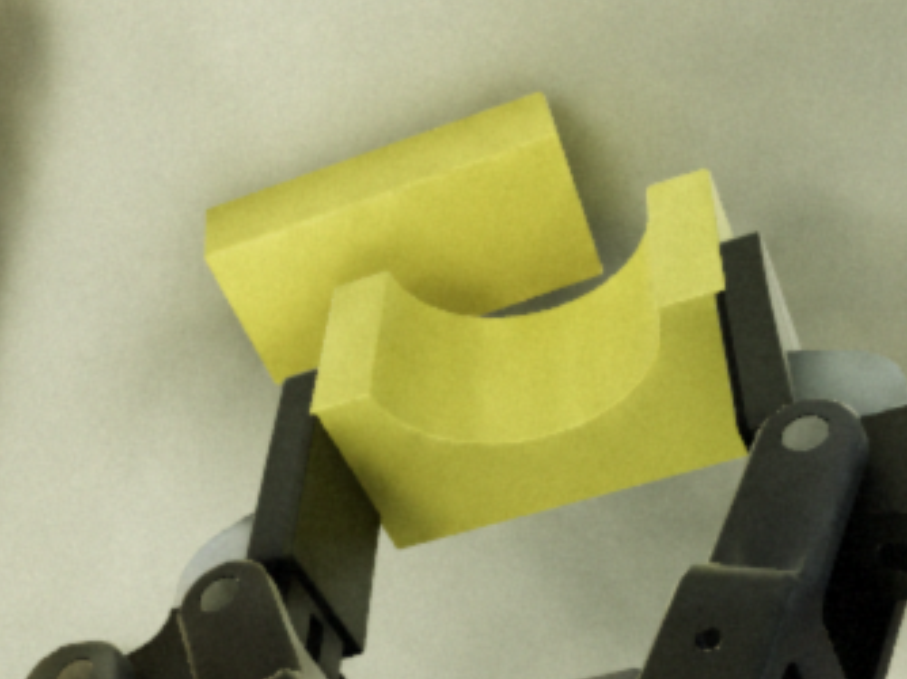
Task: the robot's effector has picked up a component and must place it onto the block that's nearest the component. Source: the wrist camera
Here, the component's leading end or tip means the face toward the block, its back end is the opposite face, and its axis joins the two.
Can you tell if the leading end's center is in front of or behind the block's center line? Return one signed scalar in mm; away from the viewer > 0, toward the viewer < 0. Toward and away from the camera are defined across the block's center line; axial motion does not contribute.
-1.0

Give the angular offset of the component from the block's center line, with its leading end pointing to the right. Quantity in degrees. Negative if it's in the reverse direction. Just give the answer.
+10

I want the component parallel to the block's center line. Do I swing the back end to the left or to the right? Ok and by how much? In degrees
Right, 10 degrees

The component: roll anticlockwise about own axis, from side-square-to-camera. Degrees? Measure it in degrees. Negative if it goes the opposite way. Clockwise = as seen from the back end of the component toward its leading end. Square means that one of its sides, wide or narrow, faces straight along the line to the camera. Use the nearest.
+21

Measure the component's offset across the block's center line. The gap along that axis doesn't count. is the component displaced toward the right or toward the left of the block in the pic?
toward the right

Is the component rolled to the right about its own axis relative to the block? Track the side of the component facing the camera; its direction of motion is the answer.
No

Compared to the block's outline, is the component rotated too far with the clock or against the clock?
against

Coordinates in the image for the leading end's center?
x=549, y=302

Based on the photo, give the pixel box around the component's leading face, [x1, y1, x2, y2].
[332, 165, 763, 421]

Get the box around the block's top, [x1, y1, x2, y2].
[200, 130, 606, 389]

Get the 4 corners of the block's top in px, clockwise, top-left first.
x=200, y=257, x=558, y=130, x=606, y=275, x=275, y=389

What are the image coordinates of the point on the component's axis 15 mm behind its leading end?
x=548, y=364

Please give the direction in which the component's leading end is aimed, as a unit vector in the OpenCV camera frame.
[0.02, -0.64, 0.77]

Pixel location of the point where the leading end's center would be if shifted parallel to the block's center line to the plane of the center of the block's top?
x=529, y=234

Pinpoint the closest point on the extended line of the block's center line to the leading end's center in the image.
x=421, y=337
